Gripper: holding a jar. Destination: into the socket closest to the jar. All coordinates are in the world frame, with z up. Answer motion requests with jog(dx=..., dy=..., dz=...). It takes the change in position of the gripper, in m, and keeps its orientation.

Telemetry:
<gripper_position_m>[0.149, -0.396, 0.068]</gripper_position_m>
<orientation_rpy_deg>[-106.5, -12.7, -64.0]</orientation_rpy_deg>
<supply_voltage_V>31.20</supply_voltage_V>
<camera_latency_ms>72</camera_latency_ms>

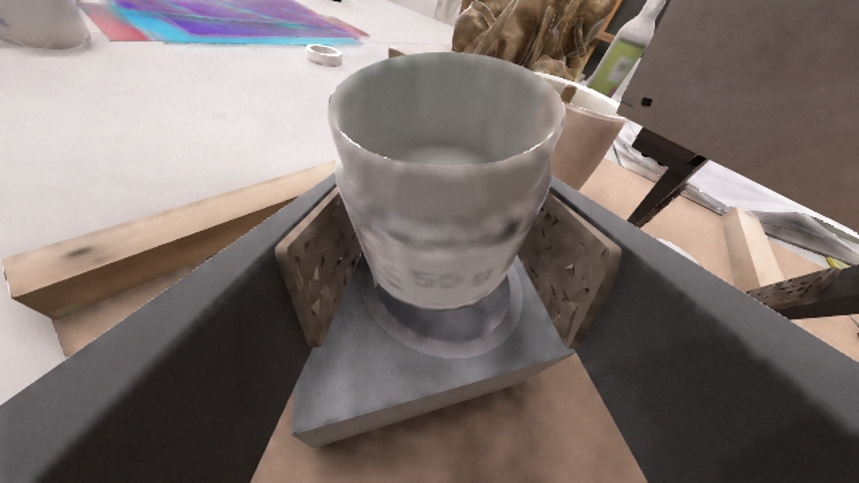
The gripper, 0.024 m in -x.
jog(dx=-0.024, dy=0.000, dz=0.000)
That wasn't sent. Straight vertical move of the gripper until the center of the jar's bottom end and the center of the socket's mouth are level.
jog(dx=0.000, dy=0.000, dz=-0.010)
